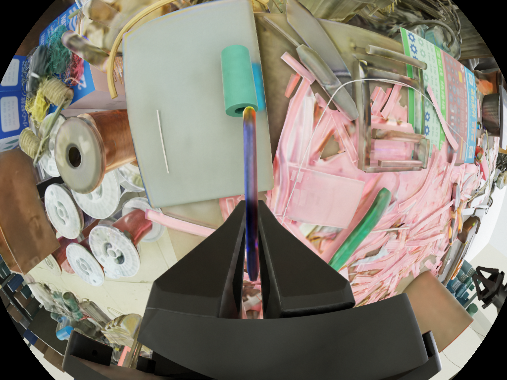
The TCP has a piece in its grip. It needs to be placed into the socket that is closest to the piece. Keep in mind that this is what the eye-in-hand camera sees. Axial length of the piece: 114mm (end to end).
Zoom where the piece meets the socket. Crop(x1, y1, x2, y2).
crop(200, 70, 300, 170)
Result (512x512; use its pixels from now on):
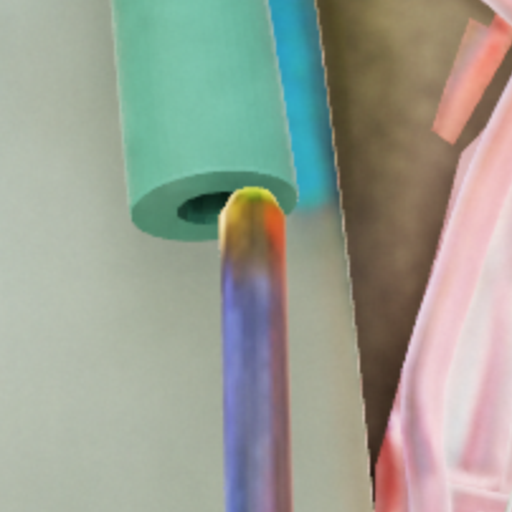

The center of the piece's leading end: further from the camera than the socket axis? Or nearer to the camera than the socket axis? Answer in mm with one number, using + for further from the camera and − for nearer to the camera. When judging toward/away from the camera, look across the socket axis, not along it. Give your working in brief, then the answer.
Leading end at (251, 195), socket at (214, 208)
Gap along the axis ≈ 0.9 mm
Pushed straight in, it lands at (250, 189)
Its miss has a component of 14.1 px nearer to the camera
Scale that way ≈ 3.14 px/mm
Offset = 14.1 / 3.14 = 4.5 mm
=> -4.5

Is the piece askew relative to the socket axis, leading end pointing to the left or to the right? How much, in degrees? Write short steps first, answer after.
Leading end at (251, 195)
30 mm back along its center line: (256, 419)
If it were straight, that would be at (281, 416)
The difference has a component of 24.8 px to the left
At about 8.22 px/mm, that's 24.8 / 8.22 = 3.0 mm
Its back end leans asin(3.0 / 30) = 6° that way, so its leading end points to the right
=> Right, 6°

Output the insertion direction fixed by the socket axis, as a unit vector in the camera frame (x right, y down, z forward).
[-0.12, -0.99, 0.01]

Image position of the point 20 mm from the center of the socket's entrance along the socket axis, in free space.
(231, 347)

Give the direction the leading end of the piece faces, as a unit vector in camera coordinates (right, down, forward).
[-0.02, -1.00, 0.00]

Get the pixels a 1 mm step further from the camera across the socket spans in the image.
3.0

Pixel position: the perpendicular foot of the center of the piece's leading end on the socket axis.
(215, 214)
